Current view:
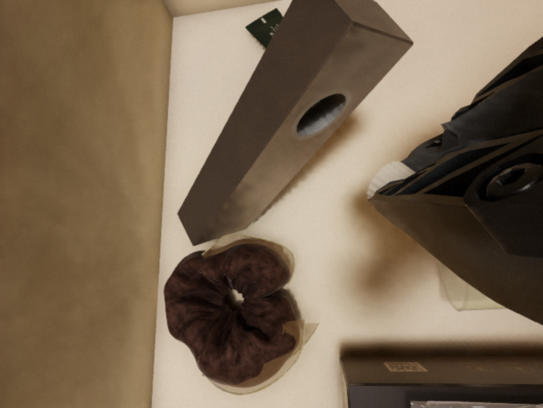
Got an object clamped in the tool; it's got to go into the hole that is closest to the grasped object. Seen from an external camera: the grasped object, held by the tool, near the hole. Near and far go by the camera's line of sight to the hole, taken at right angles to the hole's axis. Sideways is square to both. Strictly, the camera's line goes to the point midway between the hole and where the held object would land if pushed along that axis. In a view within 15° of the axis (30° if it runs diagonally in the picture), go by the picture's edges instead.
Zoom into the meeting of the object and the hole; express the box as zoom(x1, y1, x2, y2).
zoom(300, 80, 490, 270)
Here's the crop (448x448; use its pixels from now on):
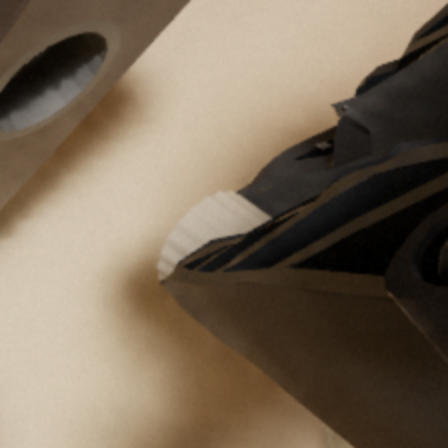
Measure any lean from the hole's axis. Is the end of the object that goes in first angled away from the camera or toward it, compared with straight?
away
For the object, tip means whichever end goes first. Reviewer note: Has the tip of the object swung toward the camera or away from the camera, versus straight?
The tip has swung 21° away from the camera.
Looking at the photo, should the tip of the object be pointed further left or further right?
It should be pointed further right.
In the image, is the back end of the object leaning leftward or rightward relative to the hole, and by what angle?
Rightward, 16°
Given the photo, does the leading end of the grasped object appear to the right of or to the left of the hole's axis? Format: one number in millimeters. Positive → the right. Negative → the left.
3.8
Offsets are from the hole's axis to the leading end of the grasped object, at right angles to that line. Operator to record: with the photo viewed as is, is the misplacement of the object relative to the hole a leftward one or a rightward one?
Rightward
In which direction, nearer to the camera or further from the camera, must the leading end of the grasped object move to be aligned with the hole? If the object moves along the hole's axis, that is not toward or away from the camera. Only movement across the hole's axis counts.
nearer
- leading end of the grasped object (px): (200, 241)
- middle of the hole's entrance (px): (49, 85)
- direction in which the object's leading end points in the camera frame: [-0.51, -0.56, 0.66]
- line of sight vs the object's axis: 62°
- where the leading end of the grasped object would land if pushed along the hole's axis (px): (86, 87)
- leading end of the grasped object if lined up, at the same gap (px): (168, 249)
